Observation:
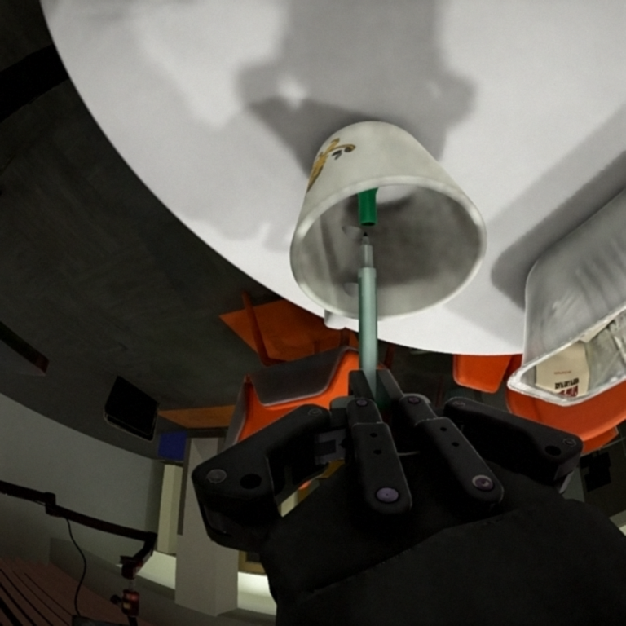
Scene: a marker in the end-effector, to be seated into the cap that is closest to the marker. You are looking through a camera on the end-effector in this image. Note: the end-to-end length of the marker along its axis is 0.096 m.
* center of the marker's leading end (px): [365, 232]
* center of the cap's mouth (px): [368, 224]
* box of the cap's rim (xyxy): [362, 222, 374, 226]
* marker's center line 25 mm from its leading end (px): [366, 275]
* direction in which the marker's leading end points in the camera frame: [0.00, -1.00, 0.08]
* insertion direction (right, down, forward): [0.00, -1.00, 0.05]
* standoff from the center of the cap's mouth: 6 mm
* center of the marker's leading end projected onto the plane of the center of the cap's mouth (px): [364, 222]
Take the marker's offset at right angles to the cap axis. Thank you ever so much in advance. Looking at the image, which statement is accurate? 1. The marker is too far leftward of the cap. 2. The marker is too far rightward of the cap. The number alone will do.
1
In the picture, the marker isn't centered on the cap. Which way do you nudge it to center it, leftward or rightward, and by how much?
Rightward, 2 mm
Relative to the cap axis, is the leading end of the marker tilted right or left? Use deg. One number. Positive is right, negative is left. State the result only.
-1
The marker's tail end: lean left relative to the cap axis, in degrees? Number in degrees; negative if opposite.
-1
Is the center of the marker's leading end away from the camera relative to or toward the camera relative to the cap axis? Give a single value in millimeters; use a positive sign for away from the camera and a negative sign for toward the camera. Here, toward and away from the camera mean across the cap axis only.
-3
